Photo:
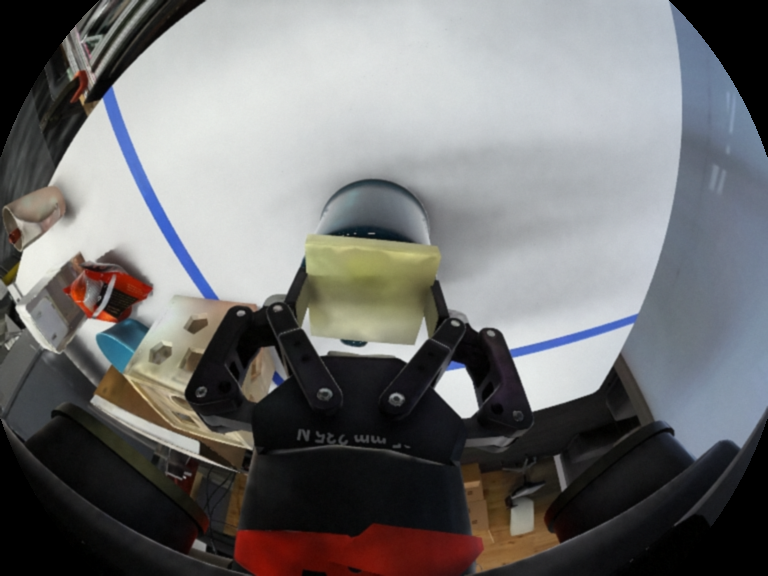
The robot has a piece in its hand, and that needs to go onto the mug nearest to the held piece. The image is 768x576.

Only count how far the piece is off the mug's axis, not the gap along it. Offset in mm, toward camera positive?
4 mm
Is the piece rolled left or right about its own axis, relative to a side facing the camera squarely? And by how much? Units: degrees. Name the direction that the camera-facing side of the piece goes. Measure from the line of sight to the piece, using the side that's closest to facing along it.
right, 0.1°
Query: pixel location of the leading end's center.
(366, 290)
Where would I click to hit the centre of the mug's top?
(366, 293)
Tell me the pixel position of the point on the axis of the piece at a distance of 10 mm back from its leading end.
(365, 300)
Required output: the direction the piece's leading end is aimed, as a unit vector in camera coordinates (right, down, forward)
[0.02, -0.62, 0.78]
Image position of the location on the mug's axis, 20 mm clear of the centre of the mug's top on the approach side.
(363, 313)
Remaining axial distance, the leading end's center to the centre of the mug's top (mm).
3 mm
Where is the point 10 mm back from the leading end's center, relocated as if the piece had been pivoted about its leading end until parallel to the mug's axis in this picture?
(365, 300)
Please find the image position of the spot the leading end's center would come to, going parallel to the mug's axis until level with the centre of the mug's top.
(366, 288)
